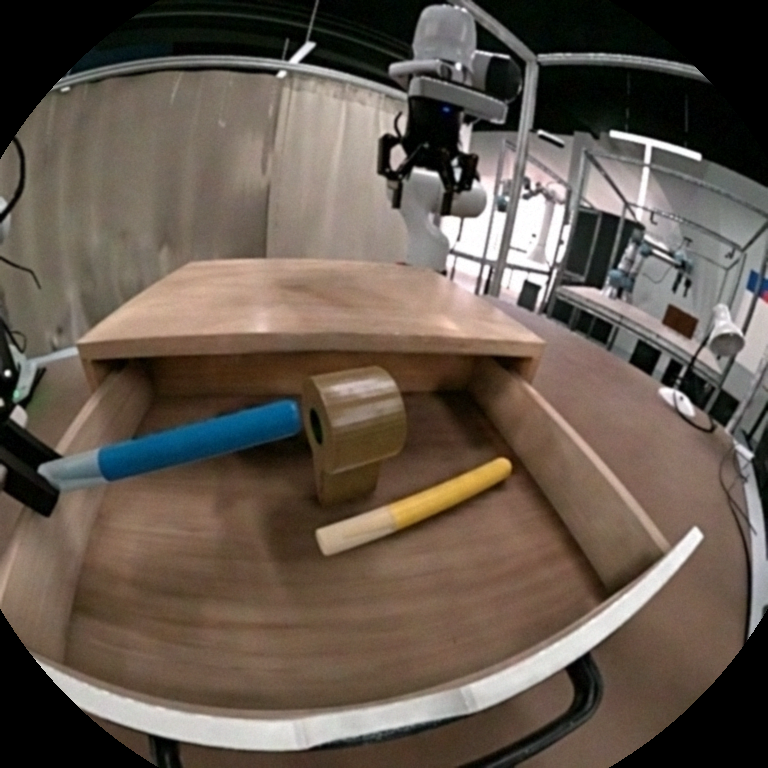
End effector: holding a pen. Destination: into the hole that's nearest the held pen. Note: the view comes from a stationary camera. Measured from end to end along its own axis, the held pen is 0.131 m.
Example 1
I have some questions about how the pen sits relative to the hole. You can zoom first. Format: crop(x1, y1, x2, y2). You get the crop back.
crop(150, 330, 330, 510)
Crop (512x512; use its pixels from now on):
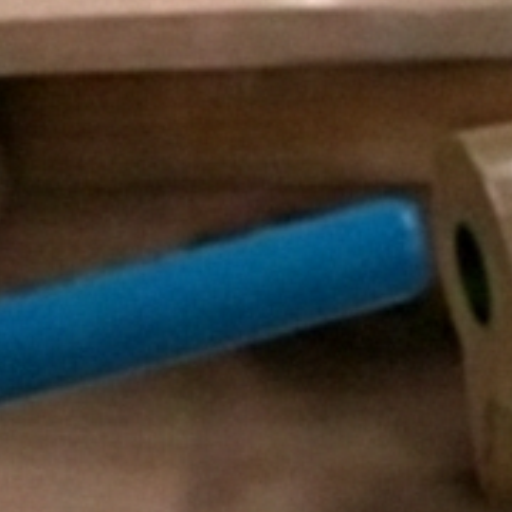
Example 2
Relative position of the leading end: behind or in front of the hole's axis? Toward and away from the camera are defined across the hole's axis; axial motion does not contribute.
In front
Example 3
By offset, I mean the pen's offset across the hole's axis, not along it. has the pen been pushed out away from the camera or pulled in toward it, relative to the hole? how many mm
pulled in toward the camera, 10.8 mm
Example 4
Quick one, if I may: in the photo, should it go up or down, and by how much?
Down, 6.8 mm
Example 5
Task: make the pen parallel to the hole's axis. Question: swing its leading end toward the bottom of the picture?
Yes
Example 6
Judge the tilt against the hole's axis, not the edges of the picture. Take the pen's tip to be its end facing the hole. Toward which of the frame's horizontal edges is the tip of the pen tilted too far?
Toward the top edge
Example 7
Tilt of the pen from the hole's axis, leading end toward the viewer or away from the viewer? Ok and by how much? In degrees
4° toward
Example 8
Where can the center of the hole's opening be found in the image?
x=472, y=273
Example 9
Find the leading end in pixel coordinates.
x=423, y=240
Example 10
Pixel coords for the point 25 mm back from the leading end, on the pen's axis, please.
x=263, y=282
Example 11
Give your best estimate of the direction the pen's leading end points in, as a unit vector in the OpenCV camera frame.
[0.88, -0.23, 0.42]
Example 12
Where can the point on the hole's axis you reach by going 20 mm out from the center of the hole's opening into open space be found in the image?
x=355, y=299
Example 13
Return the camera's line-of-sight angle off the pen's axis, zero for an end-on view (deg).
82
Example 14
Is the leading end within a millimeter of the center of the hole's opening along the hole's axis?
No
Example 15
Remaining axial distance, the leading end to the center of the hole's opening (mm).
9.2 mm
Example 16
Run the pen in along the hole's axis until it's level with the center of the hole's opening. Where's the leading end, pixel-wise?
x=480, y=228
